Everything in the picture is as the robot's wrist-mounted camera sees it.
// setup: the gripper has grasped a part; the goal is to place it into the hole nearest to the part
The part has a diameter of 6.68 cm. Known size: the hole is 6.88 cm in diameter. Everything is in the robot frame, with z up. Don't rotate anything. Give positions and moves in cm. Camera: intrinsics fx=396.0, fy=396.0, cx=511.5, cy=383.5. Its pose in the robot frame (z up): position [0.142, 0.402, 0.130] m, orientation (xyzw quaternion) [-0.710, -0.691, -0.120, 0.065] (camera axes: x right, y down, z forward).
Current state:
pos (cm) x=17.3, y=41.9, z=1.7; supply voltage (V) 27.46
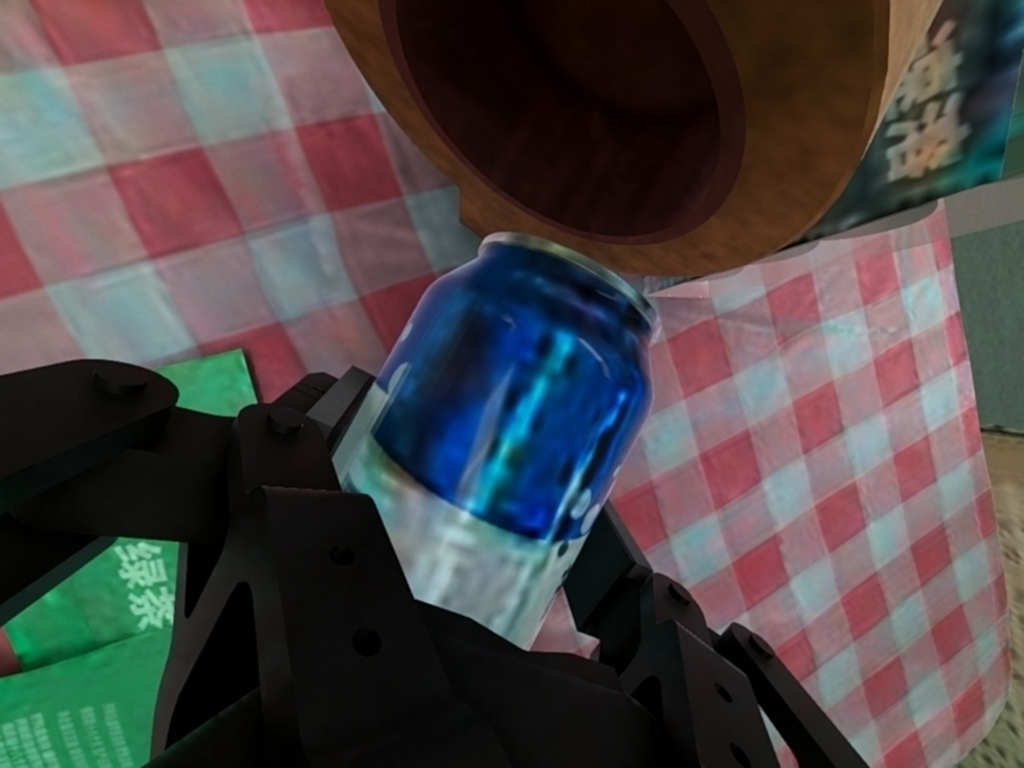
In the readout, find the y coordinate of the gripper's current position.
41.9
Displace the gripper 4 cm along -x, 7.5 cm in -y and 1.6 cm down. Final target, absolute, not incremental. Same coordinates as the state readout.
x=13.3, y=34.4, z=0.1
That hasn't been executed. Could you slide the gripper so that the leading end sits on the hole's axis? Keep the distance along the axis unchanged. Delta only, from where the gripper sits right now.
x=-1.4, y=-2.3, z=2.3
